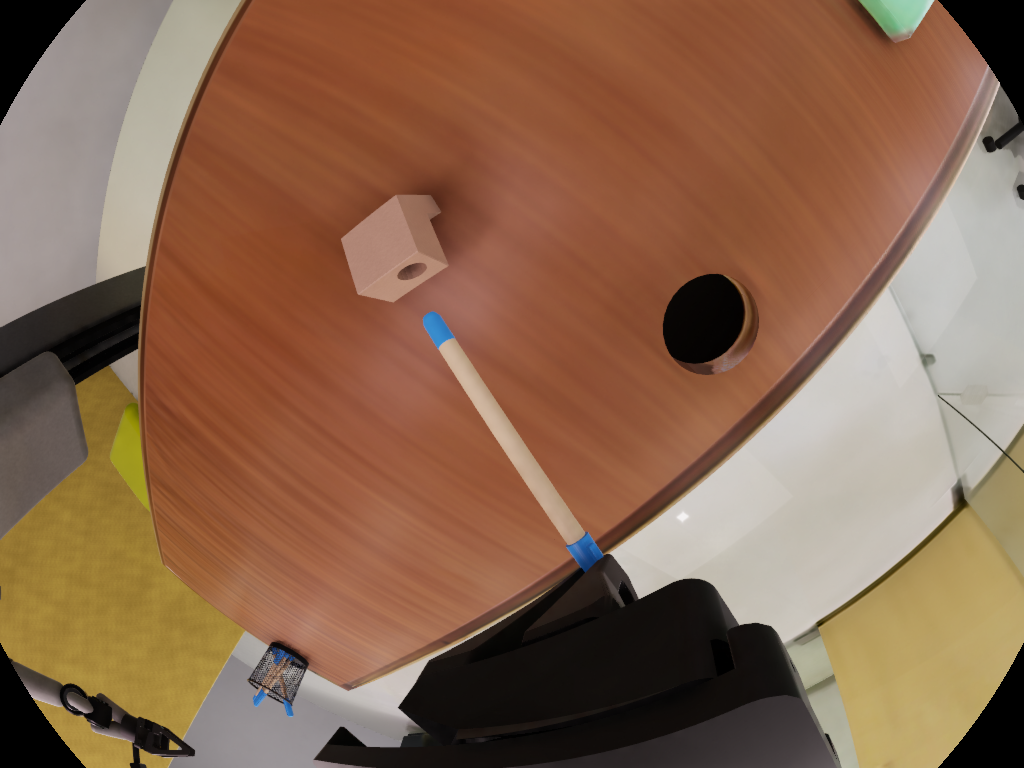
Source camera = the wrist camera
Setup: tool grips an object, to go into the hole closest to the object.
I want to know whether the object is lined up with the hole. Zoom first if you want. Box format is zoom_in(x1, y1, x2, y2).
zoom_in(360, 200, 550, 390)
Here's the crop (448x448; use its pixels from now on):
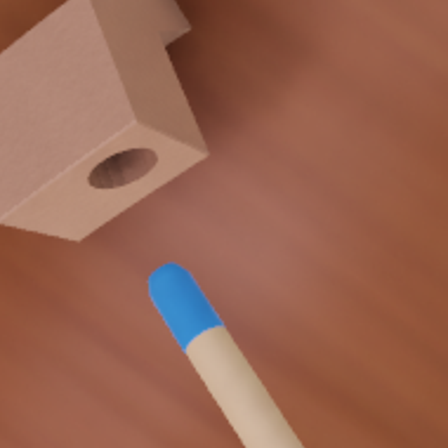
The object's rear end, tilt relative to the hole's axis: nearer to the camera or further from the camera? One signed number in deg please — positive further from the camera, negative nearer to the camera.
-6
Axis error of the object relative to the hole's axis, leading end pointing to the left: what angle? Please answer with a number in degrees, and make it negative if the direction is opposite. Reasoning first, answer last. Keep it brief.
Leading end at [163, 273]
30 mm back along its center line: [254, 416]
If it were straight, that would be at [228, 435]
The difference has a component of 31.4 px to the right
At about 6.17 px/mm, that's 31.4 / 6.17 = 5.1 mm
Its rear end leans asin(5.1 / 30) = 10° that way, so its leading end points to the left
=> +10
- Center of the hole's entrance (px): [123, 169]
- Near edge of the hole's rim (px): [117, 153]
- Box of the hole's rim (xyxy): [88, 148, 157, 189]
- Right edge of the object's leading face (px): [180, 263]
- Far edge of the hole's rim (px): [128, 184]
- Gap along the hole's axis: 22.9 mm
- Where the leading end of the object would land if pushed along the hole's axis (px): [119, 162]
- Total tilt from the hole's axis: 11 deg
